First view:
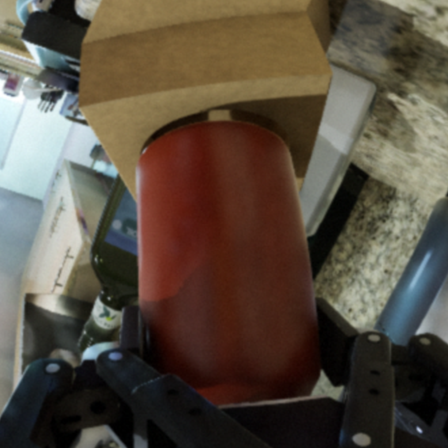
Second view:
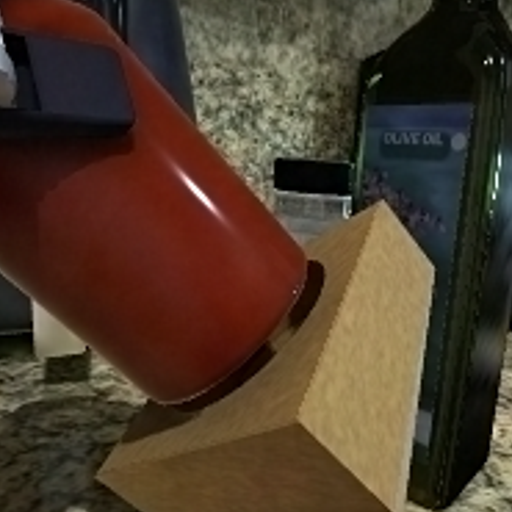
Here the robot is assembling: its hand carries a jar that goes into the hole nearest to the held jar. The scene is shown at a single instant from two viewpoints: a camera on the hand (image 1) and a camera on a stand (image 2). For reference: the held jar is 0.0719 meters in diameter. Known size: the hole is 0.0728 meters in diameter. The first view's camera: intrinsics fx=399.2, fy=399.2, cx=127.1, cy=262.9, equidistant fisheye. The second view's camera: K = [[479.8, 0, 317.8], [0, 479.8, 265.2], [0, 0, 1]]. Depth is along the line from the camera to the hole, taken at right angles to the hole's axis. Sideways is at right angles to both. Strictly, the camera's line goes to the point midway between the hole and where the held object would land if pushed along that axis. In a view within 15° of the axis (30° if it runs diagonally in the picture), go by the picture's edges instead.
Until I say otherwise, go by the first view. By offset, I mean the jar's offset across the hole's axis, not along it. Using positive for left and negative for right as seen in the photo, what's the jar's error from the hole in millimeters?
+1.6 mm

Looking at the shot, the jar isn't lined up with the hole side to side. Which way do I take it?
Right

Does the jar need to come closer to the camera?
No.

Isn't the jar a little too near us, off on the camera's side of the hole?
Yes
